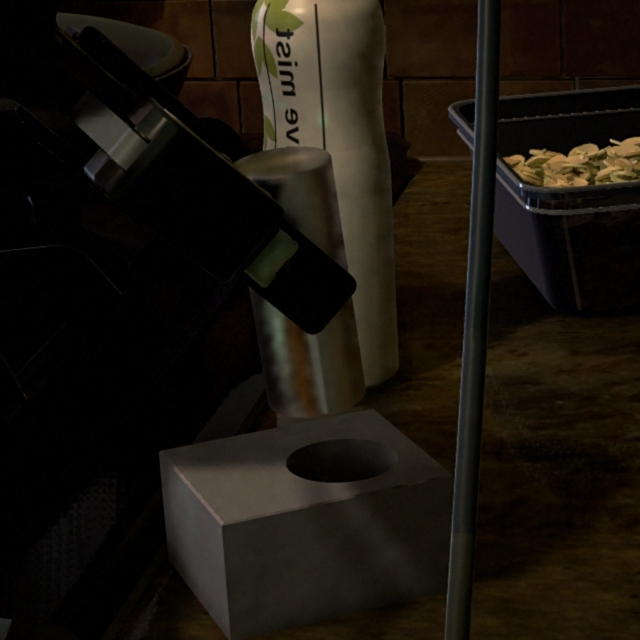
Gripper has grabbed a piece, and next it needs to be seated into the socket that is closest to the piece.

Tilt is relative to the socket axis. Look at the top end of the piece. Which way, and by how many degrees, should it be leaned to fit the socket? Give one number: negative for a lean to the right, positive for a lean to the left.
-4.3°

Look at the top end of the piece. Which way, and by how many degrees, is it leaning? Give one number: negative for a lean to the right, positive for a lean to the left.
+4.3°

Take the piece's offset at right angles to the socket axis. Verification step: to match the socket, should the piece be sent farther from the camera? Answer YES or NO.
NO

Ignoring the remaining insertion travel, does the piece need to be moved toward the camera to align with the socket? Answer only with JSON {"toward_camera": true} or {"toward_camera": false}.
{"toward_camera": true}

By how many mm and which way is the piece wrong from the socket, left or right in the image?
6.6 mm left

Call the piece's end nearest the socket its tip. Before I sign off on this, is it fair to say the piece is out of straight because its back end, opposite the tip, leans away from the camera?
No

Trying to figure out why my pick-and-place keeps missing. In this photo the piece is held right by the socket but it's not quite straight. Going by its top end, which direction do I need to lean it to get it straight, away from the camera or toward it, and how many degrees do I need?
Away from the camera, 2.4°
